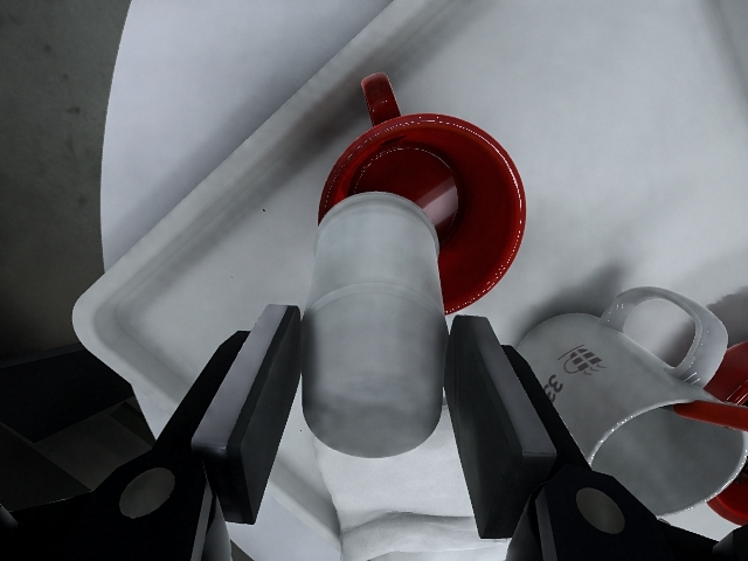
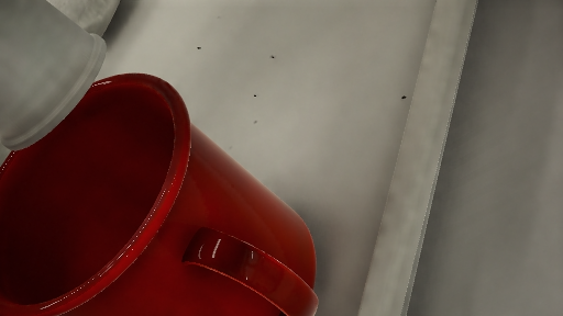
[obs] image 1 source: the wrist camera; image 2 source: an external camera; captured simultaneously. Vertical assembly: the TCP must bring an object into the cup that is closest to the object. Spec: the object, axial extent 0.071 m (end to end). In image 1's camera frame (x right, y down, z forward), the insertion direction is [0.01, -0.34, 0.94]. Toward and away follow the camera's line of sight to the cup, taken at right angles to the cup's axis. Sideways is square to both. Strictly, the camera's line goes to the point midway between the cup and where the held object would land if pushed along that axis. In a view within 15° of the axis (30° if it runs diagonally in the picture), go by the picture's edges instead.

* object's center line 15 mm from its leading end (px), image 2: (21, 64)

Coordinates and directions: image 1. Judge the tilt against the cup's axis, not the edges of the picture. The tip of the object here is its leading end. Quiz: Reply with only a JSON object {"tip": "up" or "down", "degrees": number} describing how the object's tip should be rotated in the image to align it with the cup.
{"tip": "down", "degrees": 14}

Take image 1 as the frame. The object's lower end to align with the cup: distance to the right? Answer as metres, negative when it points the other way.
0.020
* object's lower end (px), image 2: (56, 94)
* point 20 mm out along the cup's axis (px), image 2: (30, 158)
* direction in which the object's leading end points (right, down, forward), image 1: [0.02, -0.56, 0.83]
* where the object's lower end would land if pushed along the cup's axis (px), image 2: (110, 139)
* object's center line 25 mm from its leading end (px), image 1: (375, 290)

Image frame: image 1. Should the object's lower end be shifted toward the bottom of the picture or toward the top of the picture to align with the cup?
up

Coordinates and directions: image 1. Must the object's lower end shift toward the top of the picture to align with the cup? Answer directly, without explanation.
yes
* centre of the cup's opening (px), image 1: (422, 228)
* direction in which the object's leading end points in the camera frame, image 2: [0.68, 0.62, 0.40]
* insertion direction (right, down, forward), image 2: [0.59, 0.52, 0.61]
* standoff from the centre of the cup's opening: 0.026 m
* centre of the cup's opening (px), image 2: (72, 190)

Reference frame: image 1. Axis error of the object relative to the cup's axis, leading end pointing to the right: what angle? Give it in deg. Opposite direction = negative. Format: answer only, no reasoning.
1
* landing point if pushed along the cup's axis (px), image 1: (376, 236)
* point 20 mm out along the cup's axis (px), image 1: (429, 238)
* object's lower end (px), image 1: (376, 251)
